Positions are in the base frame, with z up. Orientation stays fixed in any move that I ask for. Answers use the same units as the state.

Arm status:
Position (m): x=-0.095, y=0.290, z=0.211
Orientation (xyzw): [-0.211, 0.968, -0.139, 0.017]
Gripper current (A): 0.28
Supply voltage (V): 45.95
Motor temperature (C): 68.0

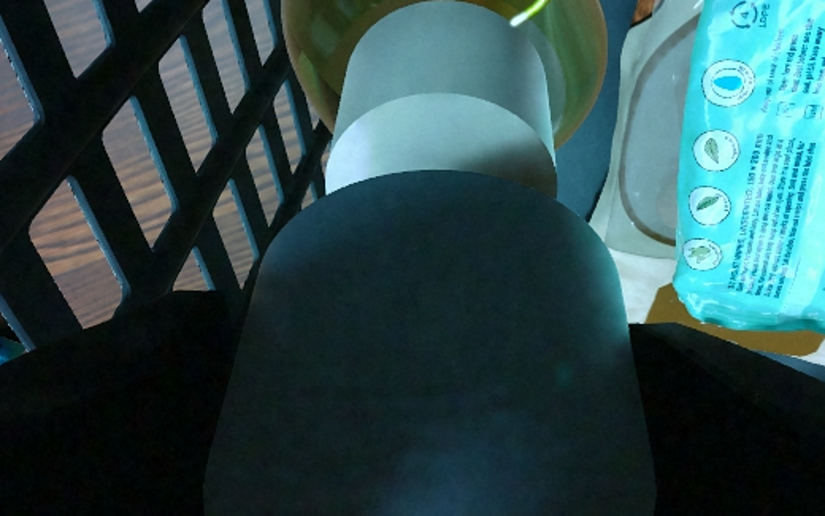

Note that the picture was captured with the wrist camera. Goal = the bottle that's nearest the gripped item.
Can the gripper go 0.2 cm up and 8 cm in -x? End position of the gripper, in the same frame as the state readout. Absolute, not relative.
x=-0.175, y=0.290, z=0.213

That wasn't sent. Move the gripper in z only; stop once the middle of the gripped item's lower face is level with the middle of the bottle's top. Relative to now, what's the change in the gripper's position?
x=0.000, y=0.000, z=-0.020
